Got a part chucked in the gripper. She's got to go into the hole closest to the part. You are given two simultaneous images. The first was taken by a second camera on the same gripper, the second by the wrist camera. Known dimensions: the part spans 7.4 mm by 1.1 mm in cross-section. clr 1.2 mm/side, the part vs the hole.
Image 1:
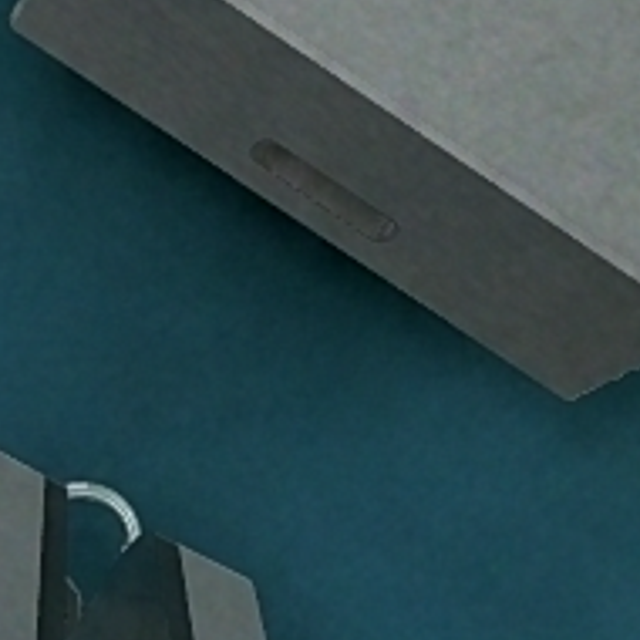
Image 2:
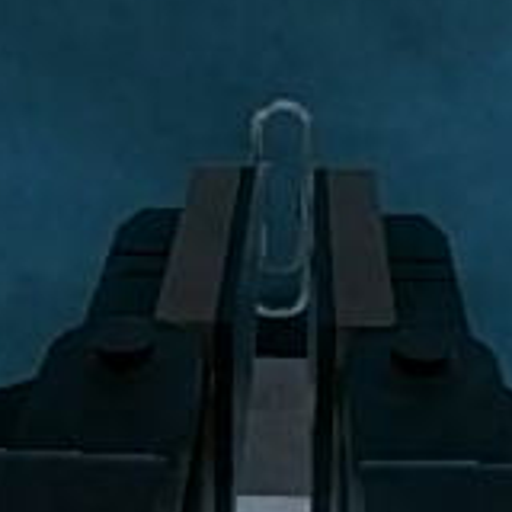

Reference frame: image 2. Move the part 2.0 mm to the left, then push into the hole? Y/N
No. Tilt the part's back end 8 degrees to the right and 26 degrees toward the viewer, pivoting on its leading end. Twist it 5 degrees anticlockwise, as seen from its back end. Then make that move, and guide it straight in.
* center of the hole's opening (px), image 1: (324, 191)
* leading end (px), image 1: (112, 490)
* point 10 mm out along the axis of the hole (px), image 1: (250, 317)
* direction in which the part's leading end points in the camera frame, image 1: [0.51, -0.83, -0.22]
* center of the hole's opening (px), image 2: (239, 396)
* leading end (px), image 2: (275, 315)
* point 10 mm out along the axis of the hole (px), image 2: (246, 364)
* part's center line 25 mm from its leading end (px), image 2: (287, 125)
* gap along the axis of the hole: 24.6 mm
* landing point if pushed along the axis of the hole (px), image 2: (254, 399)
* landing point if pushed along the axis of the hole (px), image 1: (300, 173)
